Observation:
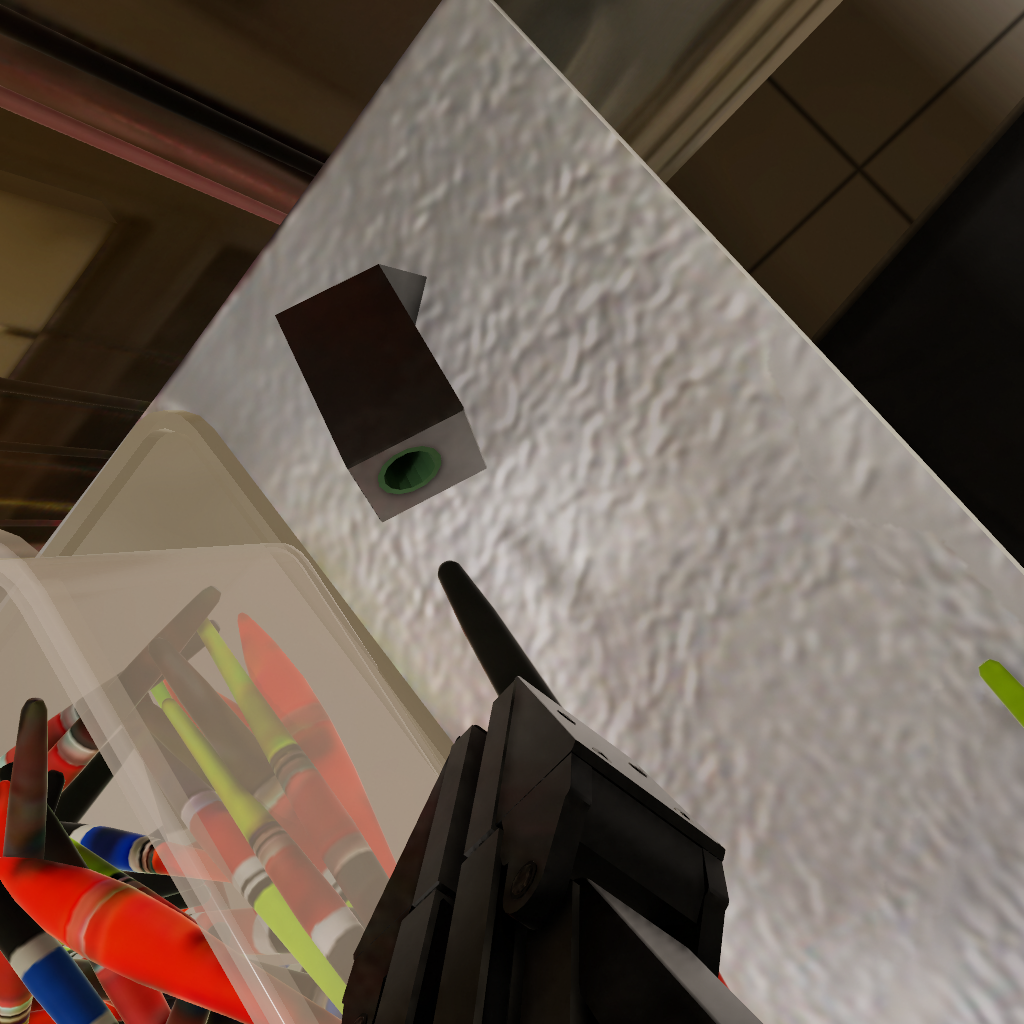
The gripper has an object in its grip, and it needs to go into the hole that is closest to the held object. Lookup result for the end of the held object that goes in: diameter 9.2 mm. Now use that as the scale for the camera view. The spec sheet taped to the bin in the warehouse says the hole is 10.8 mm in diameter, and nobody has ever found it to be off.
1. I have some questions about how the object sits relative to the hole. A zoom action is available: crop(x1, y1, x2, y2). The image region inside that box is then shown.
crop(260, 450, 590, 780)
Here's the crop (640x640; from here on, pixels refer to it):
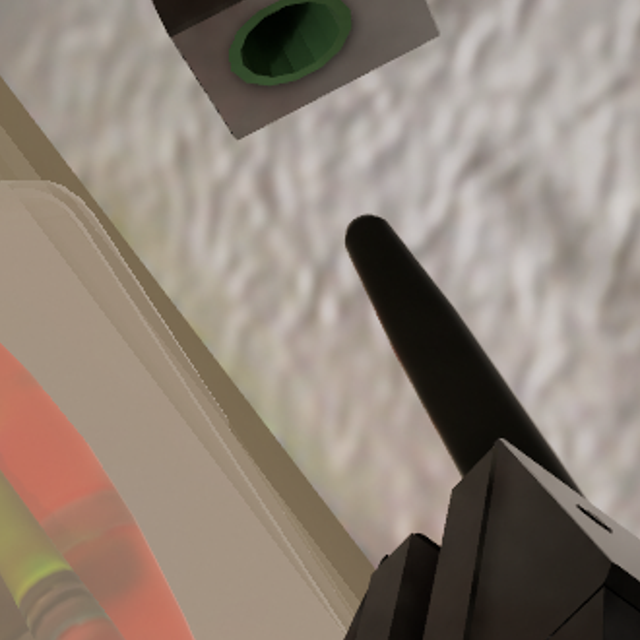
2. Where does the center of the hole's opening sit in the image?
(291, 40)
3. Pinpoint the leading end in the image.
(360, 224)
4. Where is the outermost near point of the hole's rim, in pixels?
(276, 10)
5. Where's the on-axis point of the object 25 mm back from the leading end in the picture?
(473, 408)
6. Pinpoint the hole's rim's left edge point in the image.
(242, 64)
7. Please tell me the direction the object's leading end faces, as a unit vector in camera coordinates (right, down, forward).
[-0.49, -0.70, 0.52]
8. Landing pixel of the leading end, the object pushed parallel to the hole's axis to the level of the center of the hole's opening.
(320, 146)
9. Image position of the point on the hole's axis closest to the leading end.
(333, 122)
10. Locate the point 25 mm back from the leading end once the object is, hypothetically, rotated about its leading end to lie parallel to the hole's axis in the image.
(458, 418)
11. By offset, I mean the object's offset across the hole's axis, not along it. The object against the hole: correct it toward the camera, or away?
toward the camera
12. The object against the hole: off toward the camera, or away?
away
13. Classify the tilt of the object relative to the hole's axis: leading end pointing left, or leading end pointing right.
Left
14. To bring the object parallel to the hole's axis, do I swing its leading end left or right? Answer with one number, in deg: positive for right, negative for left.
4
